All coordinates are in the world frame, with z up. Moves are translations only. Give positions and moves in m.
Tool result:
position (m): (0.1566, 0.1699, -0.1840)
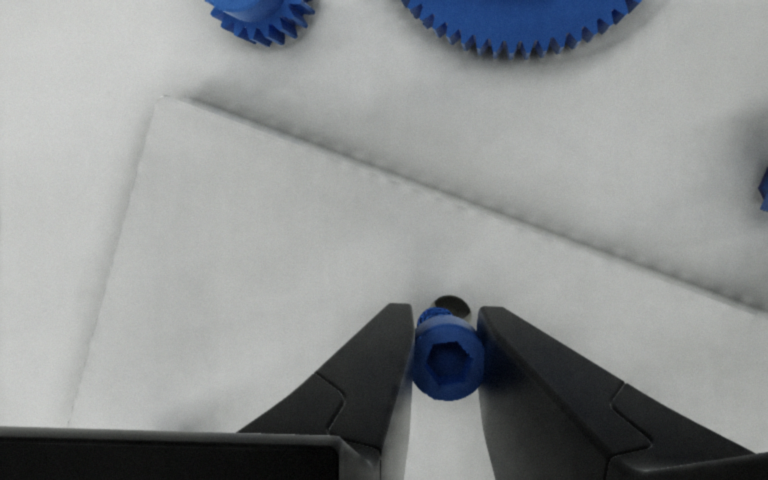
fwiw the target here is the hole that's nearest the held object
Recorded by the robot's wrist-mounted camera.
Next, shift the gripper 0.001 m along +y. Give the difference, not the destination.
(0.0000, 0.0010, 0.0000)
